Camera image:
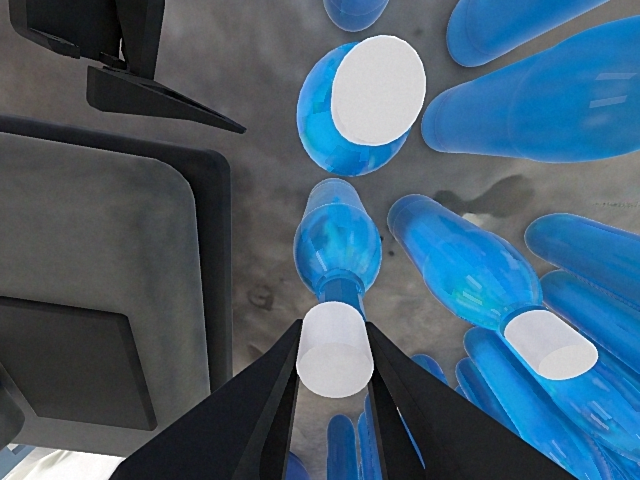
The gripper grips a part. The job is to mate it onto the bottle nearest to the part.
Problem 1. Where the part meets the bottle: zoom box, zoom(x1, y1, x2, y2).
zoom(260, 270, 380, 390)
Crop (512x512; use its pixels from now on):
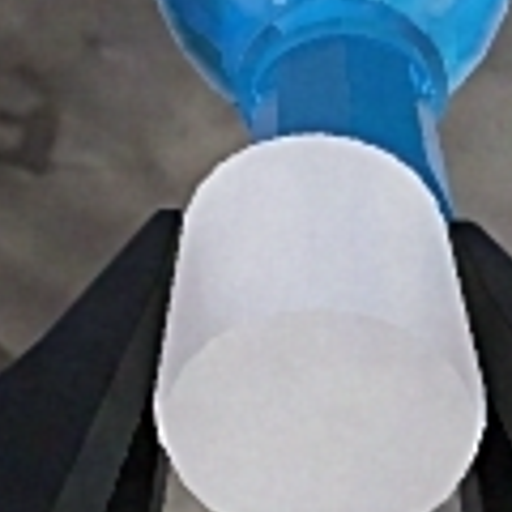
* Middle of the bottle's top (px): [351, 217]
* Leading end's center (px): [313, 248]
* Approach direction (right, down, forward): [0.04, -0.42, 0.91]
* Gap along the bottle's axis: 7.7 mm
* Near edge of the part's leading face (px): [306, 133]
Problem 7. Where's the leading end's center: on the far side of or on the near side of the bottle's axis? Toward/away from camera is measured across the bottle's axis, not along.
Near side
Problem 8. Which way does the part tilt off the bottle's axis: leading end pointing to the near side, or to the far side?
Far side
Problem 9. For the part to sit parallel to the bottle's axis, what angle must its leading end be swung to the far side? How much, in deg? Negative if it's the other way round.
-6
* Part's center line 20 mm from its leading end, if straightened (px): [317, 412]
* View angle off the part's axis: 40°
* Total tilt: 6°
